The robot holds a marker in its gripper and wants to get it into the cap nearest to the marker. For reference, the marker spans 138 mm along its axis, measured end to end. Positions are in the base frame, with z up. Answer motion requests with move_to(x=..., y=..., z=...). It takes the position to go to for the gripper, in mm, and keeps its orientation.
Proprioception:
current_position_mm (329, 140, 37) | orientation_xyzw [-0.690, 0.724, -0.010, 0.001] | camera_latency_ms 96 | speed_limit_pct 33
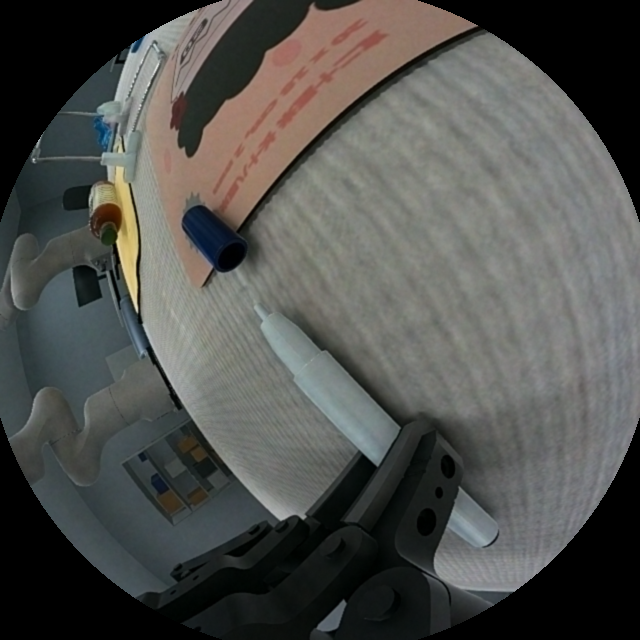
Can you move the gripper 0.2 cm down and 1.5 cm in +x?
move_to(x=344, y=140, z=35)
